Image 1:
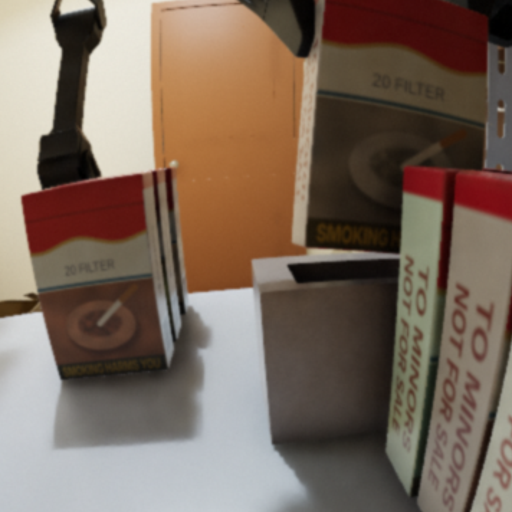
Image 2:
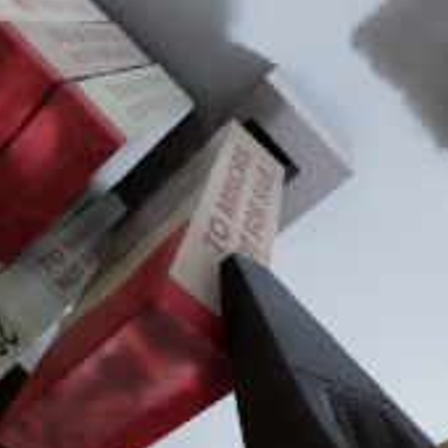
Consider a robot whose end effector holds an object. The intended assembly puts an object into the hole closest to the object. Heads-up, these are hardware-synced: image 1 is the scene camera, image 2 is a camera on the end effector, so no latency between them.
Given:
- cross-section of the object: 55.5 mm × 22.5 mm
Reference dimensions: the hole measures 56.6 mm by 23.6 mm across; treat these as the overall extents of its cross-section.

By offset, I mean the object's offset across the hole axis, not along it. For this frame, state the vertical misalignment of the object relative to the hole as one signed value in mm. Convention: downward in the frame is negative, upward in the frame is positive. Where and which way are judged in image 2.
+2.3 mm
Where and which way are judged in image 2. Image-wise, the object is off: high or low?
High
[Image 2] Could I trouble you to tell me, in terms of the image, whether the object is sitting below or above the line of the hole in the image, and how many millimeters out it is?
Above, 2.3 mm
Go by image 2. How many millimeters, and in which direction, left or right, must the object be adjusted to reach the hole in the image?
3.3 mm, right
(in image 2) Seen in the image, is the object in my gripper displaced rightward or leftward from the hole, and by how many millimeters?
Leftward, 3.3 mm
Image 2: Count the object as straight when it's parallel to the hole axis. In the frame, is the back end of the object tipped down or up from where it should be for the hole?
down
